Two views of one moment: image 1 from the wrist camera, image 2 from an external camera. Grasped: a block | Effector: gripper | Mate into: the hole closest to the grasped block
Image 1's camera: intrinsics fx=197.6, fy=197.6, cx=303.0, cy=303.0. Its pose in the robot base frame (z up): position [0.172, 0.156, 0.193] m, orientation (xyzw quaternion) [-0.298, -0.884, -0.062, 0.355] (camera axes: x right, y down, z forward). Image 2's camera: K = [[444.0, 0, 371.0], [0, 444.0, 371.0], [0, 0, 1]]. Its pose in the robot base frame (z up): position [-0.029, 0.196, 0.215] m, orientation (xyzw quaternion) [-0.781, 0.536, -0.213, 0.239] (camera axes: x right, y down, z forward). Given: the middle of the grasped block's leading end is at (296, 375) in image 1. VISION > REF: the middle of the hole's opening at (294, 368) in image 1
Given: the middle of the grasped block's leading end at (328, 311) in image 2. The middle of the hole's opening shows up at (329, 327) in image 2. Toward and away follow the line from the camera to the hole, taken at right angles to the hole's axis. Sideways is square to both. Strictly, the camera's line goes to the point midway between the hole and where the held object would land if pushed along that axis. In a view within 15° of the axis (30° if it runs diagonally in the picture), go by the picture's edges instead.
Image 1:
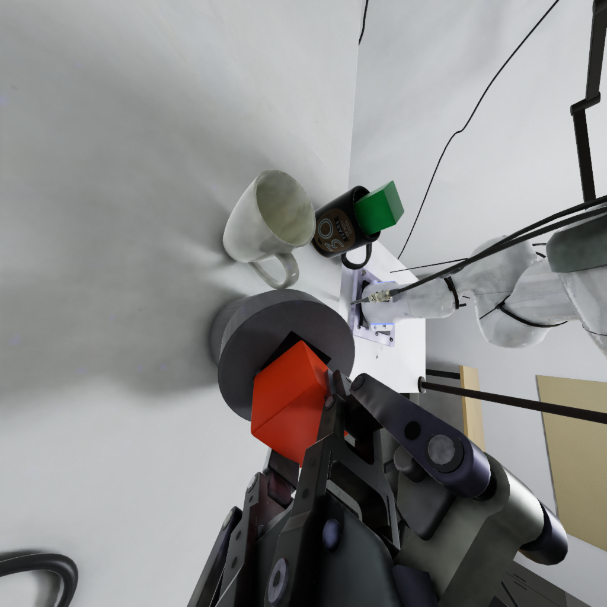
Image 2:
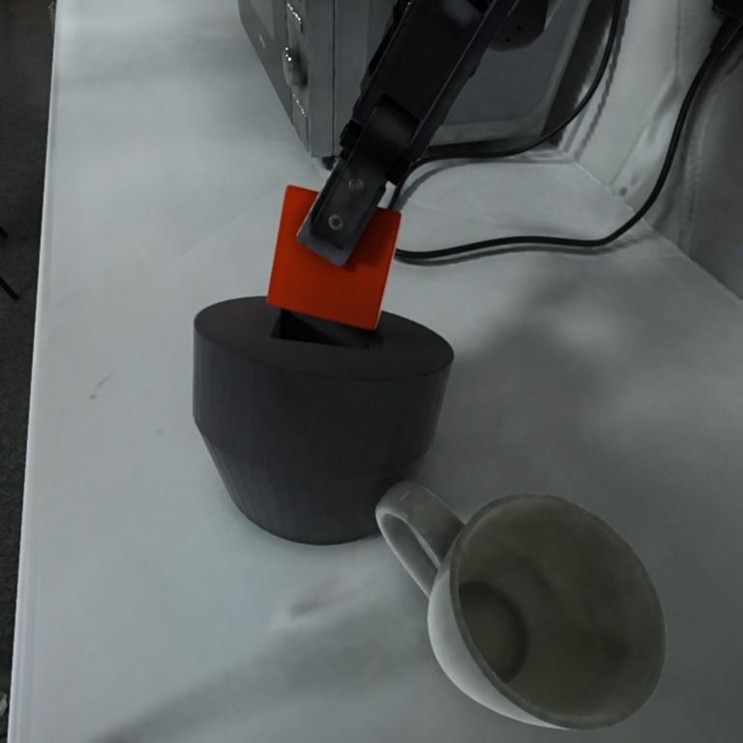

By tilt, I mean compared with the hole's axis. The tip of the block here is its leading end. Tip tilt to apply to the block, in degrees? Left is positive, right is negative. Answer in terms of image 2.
-5°
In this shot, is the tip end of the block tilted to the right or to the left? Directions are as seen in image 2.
It's tilted to the left.
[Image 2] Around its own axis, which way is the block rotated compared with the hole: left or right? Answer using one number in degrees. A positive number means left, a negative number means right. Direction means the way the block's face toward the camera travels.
+10
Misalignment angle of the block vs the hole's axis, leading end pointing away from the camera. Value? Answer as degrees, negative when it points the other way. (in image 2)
-7
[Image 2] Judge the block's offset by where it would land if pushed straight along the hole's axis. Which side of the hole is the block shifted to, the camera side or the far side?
The far side, 2 mm.
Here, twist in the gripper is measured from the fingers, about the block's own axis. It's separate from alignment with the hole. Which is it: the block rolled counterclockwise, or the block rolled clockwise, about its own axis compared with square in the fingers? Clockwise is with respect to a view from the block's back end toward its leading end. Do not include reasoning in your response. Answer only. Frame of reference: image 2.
Clockwise
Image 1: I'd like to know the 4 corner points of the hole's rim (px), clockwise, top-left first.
(291, 330), (331, 358), (296, 401), (251, 379)
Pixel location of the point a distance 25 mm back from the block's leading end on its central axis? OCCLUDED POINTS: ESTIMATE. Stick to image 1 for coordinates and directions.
(301, 398)
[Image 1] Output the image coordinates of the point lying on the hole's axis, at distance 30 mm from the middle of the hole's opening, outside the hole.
(305, 391)
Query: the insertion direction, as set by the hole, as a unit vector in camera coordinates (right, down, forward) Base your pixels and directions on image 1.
[-0.31, -0.27, 0.91]
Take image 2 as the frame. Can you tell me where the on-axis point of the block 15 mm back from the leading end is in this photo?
(335, 281)
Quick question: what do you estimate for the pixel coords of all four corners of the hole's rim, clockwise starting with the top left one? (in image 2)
(281, 307), (375, 320), (386, 352), (269, 337)
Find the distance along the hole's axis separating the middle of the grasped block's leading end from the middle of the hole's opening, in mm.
7
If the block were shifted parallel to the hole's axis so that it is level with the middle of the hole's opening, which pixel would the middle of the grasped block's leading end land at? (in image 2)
(326, 326)
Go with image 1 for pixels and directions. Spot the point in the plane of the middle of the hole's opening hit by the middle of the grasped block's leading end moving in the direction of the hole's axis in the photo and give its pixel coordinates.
(293, 370)
